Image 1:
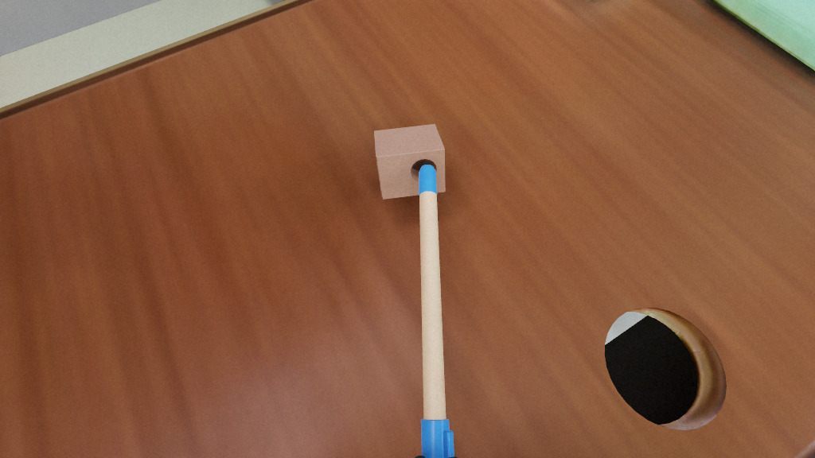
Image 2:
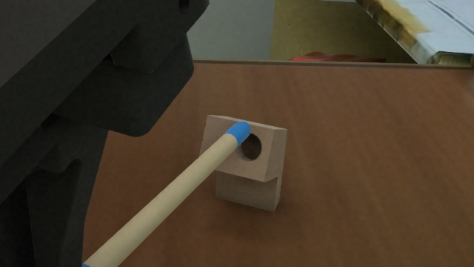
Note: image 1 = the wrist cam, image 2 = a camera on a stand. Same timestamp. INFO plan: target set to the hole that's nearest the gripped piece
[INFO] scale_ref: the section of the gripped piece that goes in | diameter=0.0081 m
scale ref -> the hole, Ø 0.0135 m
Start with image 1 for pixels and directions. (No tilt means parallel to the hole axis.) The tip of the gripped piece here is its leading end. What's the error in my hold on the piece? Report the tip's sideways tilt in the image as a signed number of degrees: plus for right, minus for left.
12°
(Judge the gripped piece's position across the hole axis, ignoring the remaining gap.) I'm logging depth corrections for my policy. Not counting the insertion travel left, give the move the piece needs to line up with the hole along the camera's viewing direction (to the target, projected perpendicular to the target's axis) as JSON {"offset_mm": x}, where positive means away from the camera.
{"offset_mm": 9}
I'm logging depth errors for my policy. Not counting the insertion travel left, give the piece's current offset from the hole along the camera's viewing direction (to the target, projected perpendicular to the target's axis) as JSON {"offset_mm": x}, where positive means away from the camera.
{"offset_mm": -9}
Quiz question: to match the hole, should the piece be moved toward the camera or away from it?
Away from it
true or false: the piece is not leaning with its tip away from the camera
true
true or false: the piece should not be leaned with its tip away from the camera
false
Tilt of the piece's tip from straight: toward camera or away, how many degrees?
Toward, 25°
